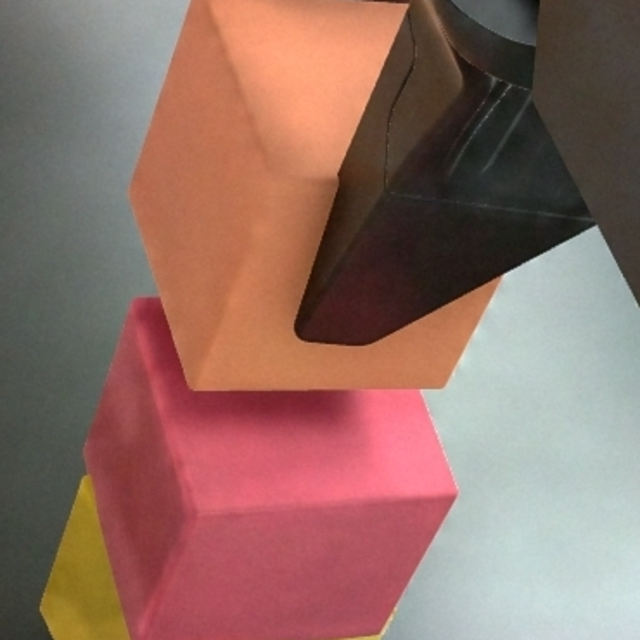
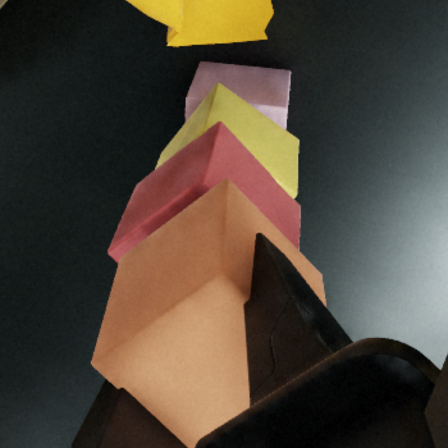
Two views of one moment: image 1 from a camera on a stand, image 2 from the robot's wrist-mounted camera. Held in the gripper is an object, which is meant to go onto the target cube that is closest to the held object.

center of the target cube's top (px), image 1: [294, 392]
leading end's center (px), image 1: [282, 290]
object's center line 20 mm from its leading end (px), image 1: [330, 176]
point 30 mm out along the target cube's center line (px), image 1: [362, 236]
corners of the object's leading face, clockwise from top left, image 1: [124, 192], [365, 200], [446, 392], [188, 393]
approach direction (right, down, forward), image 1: [-0.27, 0.63, 0.73]
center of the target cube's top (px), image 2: [200, 266]
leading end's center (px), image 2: [220, 265]
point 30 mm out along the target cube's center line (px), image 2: [180, 351]
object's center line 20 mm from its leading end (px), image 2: [216, 323]
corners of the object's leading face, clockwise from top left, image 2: [118, 257], [227, 175], [323, 273], [213, 347]
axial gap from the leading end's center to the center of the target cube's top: 9 mm
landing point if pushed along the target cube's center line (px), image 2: [224, 243]
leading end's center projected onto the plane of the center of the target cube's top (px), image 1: [265, 335]
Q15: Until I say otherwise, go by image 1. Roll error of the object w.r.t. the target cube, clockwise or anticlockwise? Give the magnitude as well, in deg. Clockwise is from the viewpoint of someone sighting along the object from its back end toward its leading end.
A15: 1° clockwise
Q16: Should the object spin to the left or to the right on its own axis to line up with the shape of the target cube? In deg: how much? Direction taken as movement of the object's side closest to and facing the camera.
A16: 1° right
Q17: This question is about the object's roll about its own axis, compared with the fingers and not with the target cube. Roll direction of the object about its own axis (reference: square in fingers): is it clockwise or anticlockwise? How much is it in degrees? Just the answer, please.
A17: 0°
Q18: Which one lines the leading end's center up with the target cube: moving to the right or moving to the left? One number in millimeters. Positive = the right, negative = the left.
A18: 6
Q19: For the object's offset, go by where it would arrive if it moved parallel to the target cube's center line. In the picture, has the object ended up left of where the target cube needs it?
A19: Yes
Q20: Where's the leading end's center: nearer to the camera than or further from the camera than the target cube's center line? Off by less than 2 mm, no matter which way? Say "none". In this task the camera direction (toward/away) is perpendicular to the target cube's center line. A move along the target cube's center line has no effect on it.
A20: further
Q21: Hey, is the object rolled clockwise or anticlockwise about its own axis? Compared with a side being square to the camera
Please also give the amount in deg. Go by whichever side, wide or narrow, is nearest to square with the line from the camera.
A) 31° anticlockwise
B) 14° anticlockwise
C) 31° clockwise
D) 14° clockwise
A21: A
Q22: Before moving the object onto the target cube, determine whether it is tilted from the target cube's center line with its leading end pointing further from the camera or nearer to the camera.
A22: nearer
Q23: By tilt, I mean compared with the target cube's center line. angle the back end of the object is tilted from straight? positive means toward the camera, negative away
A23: -4°
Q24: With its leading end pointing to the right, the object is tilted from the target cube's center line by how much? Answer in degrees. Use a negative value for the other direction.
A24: -1
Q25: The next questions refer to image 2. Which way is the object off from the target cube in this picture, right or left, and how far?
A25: Right, 5 mm
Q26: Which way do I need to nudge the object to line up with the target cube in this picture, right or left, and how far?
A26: Left, 5 mm
